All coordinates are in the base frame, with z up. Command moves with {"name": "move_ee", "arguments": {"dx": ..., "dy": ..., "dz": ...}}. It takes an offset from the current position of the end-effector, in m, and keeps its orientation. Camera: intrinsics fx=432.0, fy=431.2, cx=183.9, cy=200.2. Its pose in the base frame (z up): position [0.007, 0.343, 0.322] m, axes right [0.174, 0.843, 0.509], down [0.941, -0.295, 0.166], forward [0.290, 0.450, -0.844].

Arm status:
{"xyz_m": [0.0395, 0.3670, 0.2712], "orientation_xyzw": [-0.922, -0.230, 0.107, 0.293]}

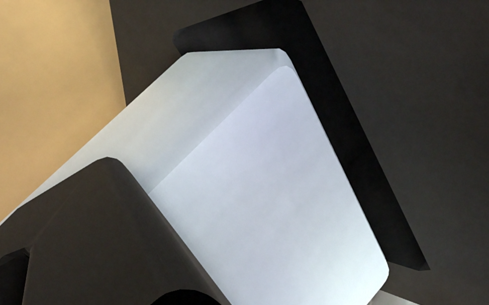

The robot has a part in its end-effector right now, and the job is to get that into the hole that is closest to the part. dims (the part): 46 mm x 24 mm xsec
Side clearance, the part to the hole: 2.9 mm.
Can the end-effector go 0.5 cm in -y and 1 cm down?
{"name": "move_ee", "arguments": {"dx": 0.0000, "dy": -0.0050, "dz": -0.0100}}
